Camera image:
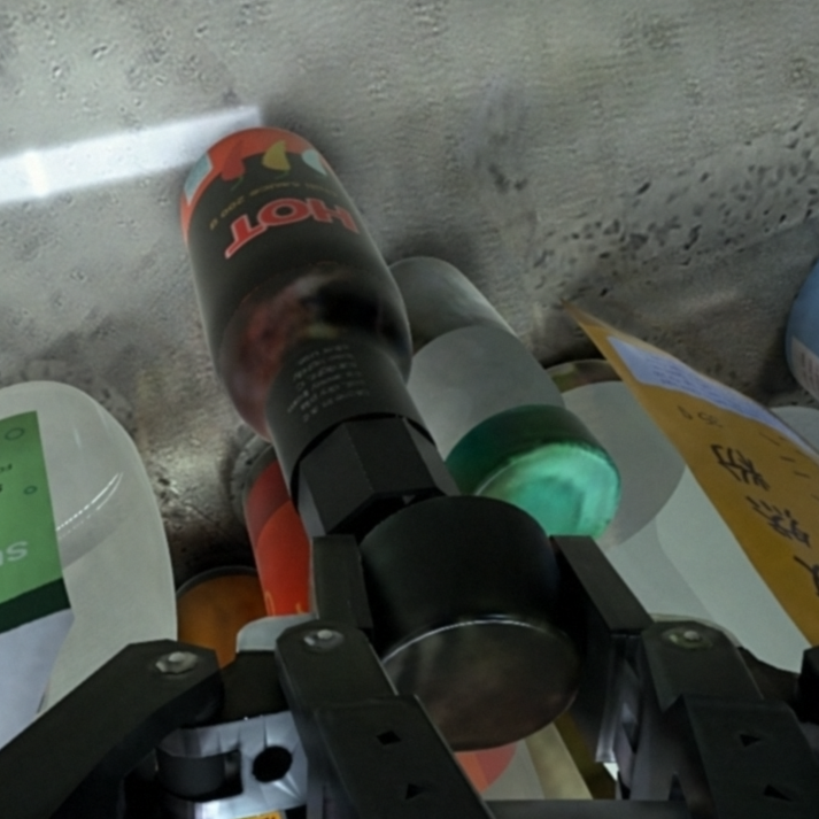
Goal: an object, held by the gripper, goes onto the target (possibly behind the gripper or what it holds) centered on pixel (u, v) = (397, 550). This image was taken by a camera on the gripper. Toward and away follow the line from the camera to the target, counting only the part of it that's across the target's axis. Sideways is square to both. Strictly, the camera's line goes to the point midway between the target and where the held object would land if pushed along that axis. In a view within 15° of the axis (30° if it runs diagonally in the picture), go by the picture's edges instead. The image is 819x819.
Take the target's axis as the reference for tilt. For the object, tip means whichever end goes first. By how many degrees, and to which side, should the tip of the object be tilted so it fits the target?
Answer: 10° to the left
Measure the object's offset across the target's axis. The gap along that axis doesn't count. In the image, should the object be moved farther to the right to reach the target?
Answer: No
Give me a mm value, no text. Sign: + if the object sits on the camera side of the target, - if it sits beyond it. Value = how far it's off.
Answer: 1
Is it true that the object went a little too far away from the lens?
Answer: No
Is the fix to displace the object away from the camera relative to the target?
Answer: Yes
